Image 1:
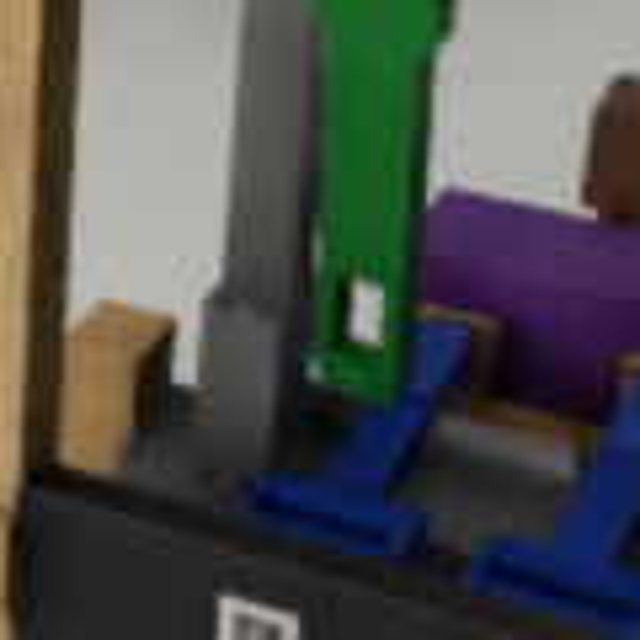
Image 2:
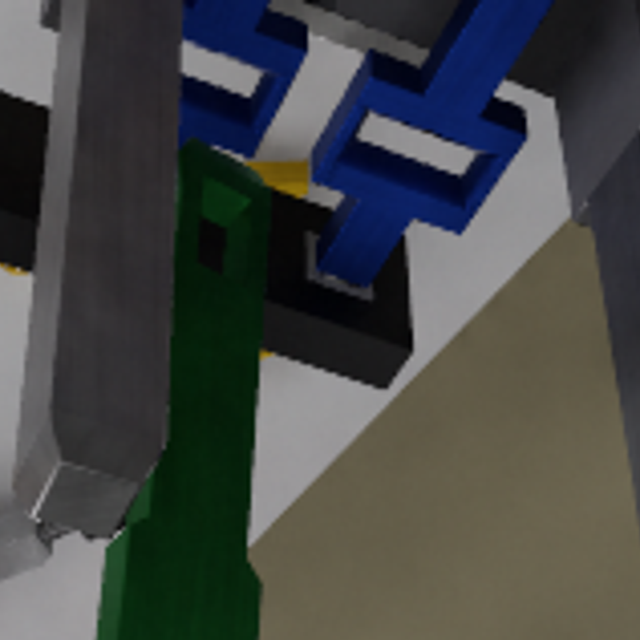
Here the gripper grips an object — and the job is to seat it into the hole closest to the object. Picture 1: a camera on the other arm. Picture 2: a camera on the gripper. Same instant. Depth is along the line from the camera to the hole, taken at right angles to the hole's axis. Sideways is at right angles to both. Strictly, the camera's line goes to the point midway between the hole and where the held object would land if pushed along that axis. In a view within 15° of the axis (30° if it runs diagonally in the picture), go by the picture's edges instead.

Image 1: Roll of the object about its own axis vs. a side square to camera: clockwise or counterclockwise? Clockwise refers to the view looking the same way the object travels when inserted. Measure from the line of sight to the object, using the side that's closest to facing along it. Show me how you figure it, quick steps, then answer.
Across its leading end, its midline runs from (325, 382) to (397, 409)
Square to the camera, that would run from (321, 391) to (401, 400)
So it's rolled about 25° clockwise
=> Clockwise
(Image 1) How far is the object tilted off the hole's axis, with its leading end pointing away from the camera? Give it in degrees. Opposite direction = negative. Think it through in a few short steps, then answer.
If it were straight, the object would be seen about 60° from end-on
It's seen about 54° from end-on
Its tail end leans 60 - 54 = 6° towards the camera, so its leading end points away from the camera
=> 6
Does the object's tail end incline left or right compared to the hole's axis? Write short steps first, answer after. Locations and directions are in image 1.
Leading end at (361, 395)
50 mm back along its center line: (380, 74)
If it were straight, that would be at (395, 56)
The difference has a component of 13.2 px left
At about 8.5 px/mm, that's 13.2 / 8.5 = 1.6 mm
Its tail end leans asin(1.6 / 50) = 2° that way, so its leading end points right
=> Left
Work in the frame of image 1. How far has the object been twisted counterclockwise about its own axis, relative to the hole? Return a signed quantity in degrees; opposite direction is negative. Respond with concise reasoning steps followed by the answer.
Across its leading end, its midline runs from (325, 382) to (397, 409)
Matched to the hole, that would run from (323, 385) to (400, 405)
So it's rolled about 10° clockwise
=> -10
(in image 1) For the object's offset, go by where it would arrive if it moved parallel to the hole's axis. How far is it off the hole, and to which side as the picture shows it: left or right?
2.5 mm to the right
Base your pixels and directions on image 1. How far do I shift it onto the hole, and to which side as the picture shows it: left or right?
2.5 mm to the left
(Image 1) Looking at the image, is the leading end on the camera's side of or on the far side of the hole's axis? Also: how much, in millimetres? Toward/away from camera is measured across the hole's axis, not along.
2.2 mm to the far side
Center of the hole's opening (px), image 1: (329, 516)
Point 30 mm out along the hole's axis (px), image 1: (348, 324)
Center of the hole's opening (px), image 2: (197, 78)
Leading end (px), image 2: (219, 157)
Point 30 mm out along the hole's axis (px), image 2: (193, 238)
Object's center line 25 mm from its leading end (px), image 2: (205, 322)
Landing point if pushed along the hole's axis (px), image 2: (221, 63)
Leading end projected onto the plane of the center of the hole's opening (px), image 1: (349, 510)
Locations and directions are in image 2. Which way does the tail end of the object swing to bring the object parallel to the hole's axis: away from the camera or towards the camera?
Towards
